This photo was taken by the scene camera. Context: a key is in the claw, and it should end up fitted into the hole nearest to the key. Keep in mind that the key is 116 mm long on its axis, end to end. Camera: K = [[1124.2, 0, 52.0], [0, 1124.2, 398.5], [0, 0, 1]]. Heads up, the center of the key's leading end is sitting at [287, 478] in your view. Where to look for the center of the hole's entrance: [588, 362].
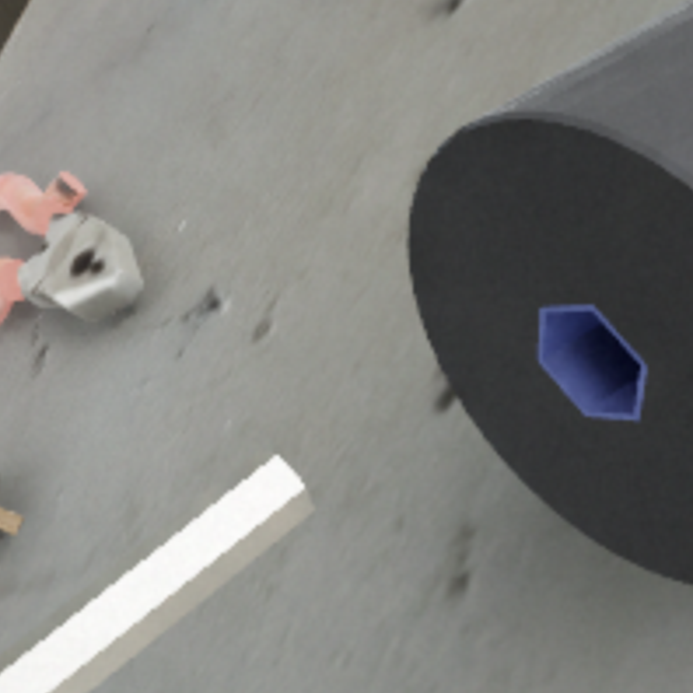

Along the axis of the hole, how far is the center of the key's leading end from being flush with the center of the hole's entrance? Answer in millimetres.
30 mm

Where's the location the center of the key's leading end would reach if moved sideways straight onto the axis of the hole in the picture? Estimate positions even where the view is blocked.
[325, 531]

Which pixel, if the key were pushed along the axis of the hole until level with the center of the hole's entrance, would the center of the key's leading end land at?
[548, 316]

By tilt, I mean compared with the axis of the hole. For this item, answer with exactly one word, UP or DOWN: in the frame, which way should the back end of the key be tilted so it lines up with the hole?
UP

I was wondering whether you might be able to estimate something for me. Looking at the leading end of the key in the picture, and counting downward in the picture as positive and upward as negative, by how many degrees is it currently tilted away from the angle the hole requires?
-7°

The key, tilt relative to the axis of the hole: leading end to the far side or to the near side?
Near side

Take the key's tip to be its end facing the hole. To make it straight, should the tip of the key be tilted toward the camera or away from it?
The tip should be tilted 6° away from the camera.

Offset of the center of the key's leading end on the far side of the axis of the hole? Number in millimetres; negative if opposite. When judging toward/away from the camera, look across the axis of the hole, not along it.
1
